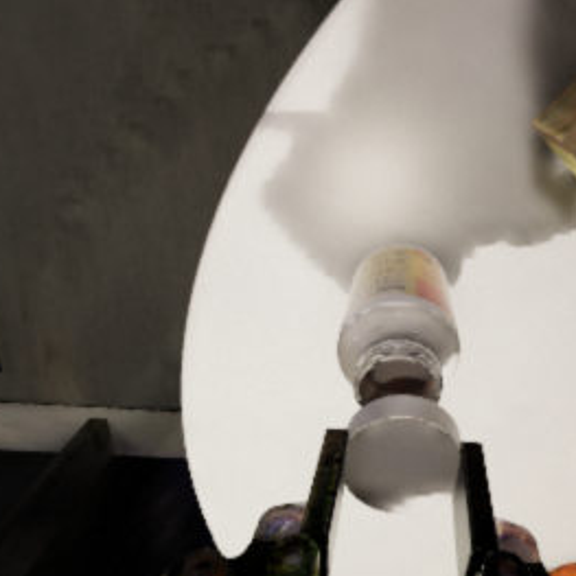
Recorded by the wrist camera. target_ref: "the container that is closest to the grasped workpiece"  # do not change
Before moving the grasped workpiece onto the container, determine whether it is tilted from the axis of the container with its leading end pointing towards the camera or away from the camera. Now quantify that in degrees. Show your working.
Leading end at [402, 443]
10 mm back along its center line: [401, 465]
If it were straight, that would be at [402, 467]
The difference has a component of 1.9 px towards the camera
At about 2.25 px/mm, that's 1.9 / 2.25 = 0.8 mm
Its rear end leans asin(0.8 / 10) = 5° that way, so its leading end points away from the camera
Answer: 5° away
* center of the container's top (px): [398, 392]
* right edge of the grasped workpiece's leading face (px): [460, 444]
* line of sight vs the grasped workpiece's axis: 41°
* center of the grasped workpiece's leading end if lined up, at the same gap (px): [396, 451]
